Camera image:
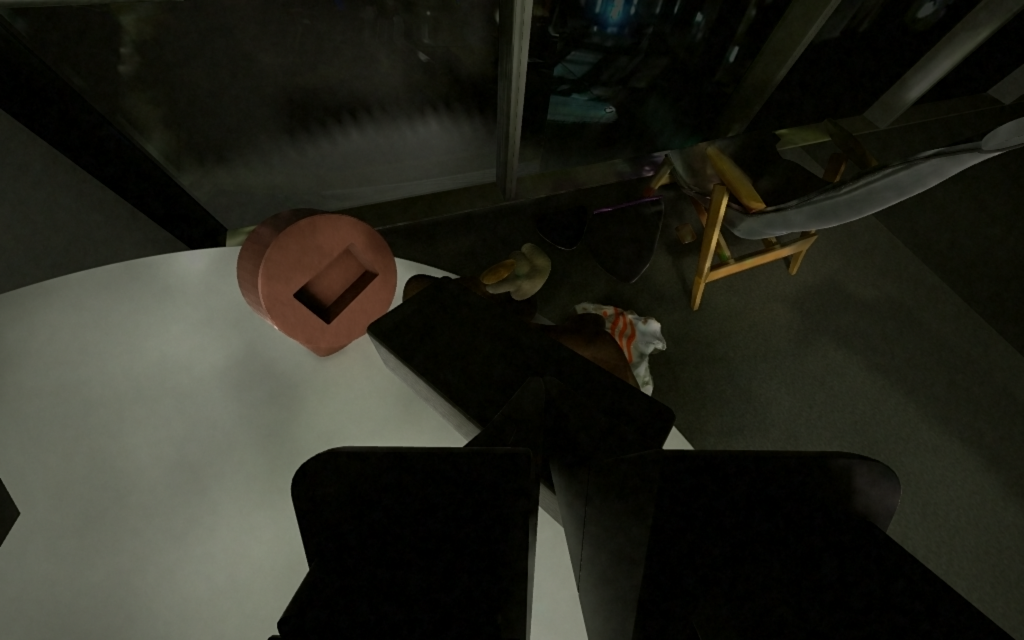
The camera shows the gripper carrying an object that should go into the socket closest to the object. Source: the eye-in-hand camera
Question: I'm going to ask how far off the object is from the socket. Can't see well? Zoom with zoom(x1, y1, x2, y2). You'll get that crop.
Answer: zoom(140, 80, 610, 550)
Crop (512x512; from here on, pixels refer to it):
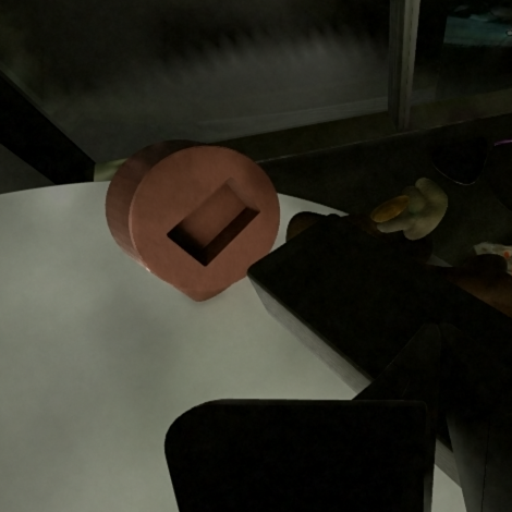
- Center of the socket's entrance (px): (218, 221)
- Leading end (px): (298, 260)
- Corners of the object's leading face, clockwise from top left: (244, 267), (330, 211), (339, 254), (267, 309)
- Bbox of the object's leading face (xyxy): [244, 211, 339, 309]
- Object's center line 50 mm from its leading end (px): (374, 315)
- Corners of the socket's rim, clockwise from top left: (165, 234), (231, 175), (261, 211), (205, 267)
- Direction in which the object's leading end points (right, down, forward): [-0.77, -0.47, 0.44]
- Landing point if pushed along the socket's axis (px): (208, 220)
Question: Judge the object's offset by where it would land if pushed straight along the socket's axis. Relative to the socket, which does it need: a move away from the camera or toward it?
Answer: away
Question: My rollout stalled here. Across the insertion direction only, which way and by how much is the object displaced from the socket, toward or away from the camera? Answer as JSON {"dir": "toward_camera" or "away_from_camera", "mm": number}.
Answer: {"dir": "toward_camera", "mm": 6}
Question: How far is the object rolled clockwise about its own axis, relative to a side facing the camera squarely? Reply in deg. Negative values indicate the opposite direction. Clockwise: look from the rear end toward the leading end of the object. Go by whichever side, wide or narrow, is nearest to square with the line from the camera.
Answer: 23
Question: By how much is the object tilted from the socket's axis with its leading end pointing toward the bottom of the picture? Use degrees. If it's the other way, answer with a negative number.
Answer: -10
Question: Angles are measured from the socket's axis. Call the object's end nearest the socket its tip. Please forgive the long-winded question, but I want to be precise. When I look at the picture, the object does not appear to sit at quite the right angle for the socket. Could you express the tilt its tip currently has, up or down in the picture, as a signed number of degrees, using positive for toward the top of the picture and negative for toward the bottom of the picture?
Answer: +10°
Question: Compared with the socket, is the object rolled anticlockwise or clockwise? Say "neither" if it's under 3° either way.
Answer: Clockwise
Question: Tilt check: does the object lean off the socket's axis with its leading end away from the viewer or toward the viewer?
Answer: Toward
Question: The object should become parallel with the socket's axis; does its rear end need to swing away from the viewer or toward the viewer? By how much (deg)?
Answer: Toward, 5°
